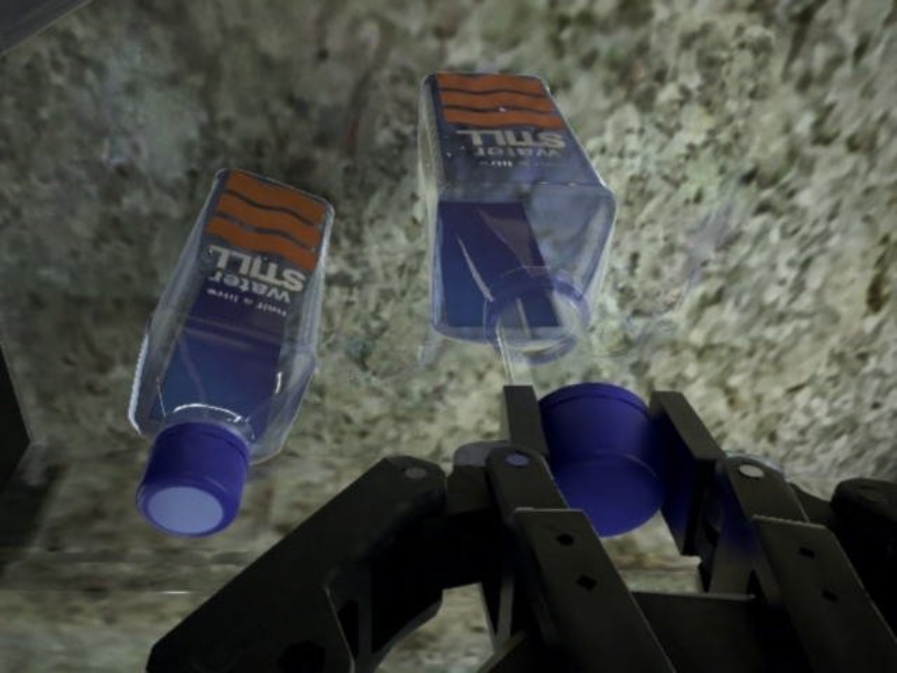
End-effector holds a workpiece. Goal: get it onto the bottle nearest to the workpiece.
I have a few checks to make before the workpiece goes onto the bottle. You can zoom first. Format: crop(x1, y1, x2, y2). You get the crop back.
crop(430, 300, 710, 580)
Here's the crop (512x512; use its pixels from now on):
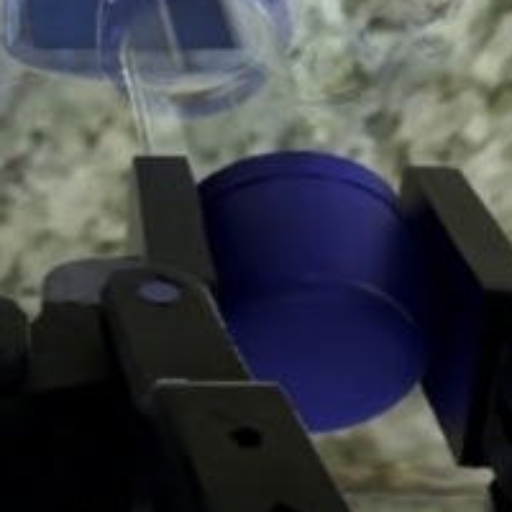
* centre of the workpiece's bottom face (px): [286, 235]
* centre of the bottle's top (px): [220, 123]
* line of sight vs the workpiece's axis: 47.5 degrees
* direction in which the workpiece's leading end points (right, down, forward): [0.05, -0.63, 0.77]
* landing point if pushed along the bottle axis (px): [247, 118]
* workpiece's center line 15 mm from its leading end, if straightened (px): [314, 319]

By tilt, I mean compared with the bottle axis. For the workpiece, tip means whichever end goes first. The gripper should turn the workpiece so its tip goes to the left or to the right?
So the tip goes to the left.

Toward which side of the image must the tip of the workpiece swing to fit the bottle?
Left
